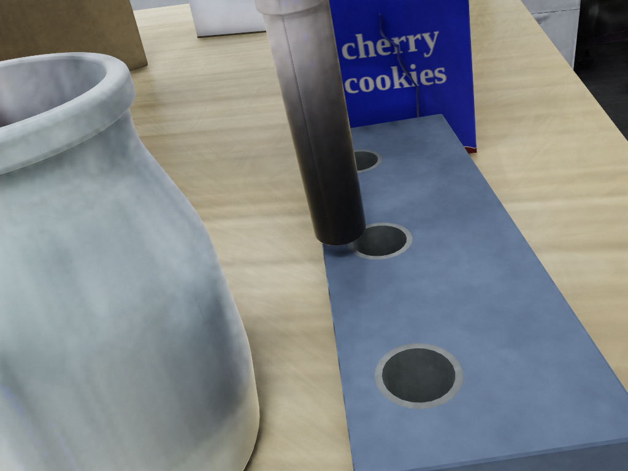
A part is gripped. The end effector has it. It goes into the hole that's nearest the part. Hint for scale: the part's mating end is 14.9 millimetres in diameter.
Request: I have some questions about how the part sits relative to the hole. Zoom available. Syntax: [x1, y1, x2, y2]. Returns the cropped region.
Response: [210, 20, 510, 320]
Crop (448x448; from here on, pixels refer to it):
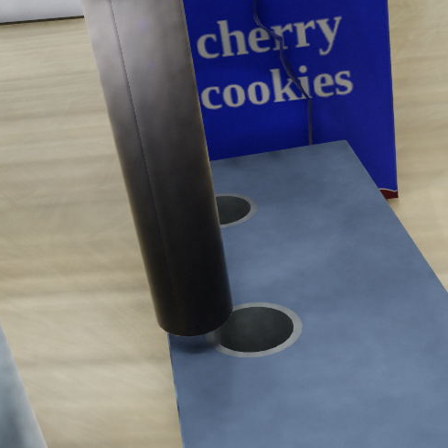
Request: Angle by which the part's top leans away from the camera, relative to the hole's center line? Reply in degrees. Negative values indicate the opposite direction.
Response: -4.6
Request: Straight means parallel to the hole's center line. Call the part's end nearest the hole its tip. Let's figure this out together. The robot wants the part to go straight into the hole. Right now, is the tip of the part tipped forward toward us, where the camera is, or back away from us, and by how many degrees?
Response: Back away from us, 4.6 degrees.
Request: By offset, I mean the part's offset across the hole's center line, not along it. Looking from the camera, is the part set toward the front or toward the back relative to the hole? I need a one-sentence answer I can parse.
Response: It is set toward the front.
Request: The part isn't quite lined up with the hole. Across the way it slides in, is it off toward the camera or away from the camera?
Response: toward
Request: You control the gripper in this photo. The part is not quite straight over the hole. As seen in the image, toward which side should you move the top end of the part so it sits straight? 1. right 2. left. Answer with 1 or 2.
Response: 1
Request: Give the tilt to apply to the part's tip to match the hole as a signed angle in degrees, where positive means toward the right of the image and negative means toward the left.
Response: -2.6°
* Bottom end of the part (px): (194, 313)
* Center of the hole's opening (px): (253, 328)
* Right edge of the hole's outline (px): (293, 323)
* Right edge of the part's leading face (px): (233, 307)
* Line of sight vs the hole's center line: 55.8°
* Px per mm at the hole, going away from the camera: 2.9
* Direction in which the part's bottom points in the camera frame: [0.18, 0.77, 0.60]
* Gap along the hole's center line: 6.0 mm
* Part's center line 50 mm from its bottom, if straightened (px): (158, 52)
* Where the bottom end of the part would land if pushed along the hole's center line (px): (198, 339)
